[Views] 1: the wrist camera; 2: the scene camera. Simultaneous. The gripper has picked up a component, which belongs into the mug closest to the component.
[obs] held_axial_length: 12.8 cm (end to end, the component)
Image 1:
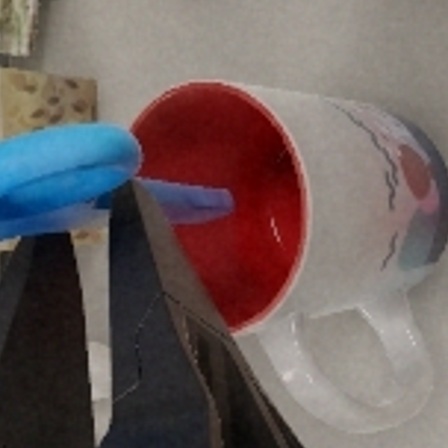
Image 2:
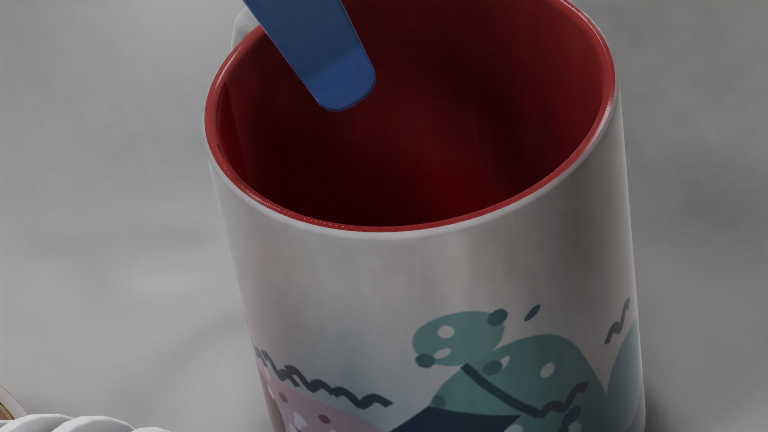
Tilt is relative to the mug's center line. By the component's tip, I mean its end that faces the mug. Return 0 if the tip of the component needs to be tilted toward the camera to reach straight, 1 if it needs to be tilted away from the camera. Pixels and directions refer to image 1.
0
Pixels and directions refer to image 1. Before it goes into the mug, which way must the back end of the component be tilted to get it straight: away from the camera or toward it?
The back end must be tilted 17° away from the camera.
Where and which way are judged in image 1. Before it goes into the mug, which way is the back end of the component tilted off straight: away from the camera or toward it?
The back end is tilted 17° toward the camera.
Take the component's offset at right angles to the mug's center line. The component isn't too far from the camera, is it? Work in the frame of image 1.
No, it isn't.
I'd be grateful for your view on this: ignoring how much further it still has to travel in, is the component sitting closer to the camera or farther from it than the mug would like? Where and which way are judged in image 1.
closer
